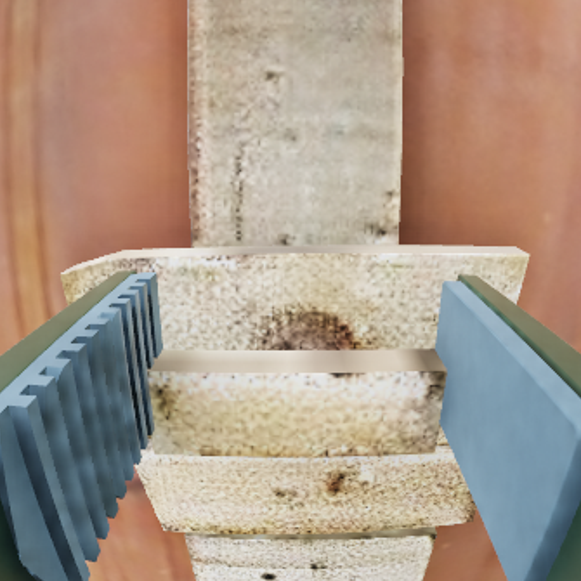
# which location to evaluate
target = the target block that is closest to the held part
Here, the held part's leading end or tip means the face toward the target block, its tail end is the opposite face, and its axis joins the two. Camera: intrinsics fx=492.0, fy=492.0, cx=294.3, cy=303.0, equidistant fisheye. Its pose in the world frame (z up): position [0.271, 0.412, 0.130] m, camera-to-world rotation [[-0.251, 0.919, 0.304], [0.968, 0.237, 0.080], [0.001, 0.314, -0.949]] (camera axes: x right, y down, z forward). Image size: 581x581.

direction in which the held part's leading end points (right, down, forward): [0.00, -0.33, 0.94]

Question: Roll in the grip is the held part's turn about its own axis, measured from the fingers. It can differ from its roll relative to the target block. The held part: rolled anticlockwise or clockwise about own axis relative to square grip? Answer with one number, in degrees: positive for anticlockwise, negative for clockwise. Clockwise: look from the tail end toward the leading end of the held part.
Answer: 1
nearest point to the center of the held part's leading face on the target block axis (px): (295, 415)

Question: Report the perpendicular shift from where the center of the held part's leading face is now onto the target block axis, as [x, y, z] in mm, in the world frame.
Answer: [4.8, 1.2, 0.0]
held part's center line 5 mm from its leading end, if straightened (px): (295, 405)

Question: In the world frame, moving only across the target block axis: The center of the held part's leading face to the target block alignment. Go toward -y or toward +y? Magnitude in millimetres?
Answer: +y, 1.2 mm
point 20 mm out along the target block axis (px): (295, 407)
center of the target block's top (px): (295, 362)
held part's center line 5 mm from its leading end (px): (295, 406)

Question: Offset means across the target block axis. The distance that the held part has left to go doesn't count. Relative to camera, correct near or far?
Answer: Far

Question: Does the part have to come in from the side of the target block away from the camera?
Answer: No

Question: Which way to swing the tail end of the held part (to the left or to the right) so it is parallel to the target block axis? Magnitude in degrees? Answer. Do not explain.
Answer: 0°
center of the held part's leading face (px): (295, 391)

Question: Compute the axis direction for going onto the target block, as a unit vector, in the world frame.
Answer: [0.00, 0.00, -1.00]

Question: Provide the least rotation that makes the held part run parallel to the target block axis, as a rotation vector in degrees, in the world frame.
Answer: [0, -1, 0]
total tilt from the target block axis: 1°
